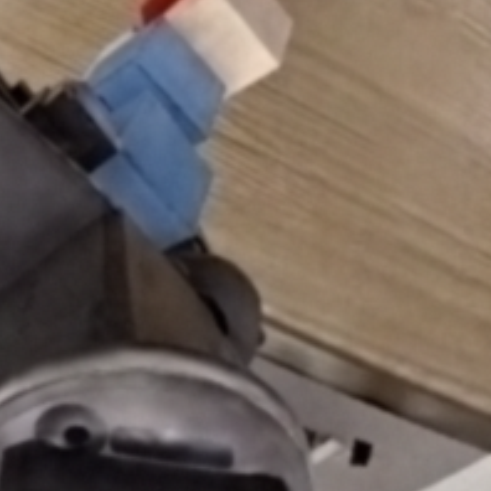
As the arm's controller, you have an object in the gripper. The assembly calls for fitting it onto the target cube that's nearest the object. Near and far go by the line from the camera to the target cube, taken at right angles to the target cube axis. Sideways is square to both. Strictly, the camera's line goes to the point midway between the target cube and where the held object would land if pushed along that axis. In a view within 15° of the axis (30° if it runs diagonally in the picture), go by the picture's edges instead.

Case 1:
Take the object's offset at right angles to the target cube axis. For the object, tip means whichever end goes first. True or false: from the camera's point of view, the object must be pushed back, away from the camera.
False
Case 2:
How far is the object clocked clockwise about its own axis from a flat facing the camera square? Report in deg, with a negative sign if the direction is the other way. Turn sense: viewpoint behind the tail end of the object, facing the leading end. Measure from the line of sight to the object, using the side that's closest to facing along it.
27
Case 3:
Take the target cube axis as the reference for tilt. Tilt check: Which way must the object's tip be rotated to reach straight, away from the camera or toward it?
The tip must be rotated 10° toward the camera.
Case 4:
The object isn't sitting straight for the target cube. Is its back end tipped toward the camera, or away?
Toward
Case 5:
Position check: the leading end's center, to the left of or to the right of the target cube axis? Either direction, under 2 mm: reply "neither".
right
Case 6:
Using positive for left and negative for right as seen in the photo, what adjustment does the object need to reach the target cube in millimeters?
+6 mm
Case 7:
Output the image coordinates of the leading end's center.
[139, 158]
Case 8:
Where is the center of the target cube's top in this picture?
[132, 125]
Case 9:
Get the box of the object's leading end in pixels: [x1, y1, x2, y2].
[64, 87, 217, 221]
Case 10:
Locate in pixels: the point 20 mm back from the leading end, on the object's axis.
[117, 198]
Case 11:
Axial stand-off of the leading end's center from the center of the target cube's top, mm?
6 mm
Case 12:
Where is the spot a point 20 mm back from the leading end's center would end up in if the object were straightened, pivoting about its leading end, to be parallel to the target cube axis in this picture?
[114, 207]
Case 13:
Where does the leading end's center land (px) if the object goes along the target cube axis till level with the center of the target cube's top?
[146, 144]
